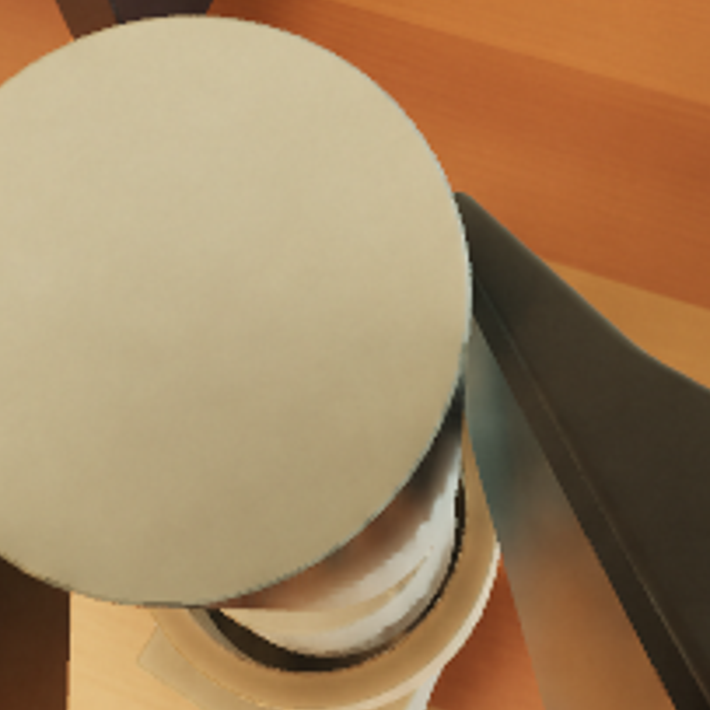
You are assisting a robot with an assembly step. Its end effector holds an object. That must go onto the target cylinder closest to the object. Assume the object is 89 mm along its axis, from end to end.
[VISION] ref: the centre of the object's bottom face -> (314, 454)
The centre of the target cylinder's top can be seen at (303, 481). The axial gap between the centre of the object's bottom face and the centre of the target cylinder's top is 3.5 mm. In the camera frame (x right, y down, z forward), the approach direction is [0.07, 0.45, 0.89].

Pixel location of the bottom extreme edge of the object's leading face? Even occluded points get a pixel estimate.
(312, 611)
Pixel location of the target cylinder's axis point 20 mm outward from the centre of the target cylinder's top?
(277, 444)
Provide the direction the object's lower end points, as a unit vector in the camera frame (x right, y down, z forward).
[0.04, 0.37, 0.93]
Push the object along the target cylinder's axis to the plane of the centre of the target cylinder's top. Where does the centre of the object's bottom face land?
(318, 461)
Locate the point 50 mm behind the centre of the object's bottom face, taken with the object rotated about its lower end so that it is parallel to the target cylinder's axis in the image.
(239, 331)
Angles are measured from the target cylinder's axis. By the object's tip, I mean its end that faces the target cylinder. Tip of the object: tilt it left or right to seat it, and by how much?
Right by 2°
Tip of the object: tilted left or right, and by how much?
Left by 2°
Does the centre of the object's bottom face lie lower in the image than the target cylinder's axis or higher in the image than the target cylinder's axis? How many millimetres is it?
Higher, 2.0 mm
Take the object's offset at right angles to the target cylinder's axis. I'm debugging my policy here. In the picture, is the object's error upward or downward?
Upward
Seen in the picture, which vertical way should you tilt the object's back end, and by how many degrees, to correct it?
Up, 5°
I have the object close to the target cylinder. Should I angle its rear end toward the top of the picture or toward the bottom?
Top
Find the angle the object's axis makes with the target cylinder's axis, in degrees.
5 degrees
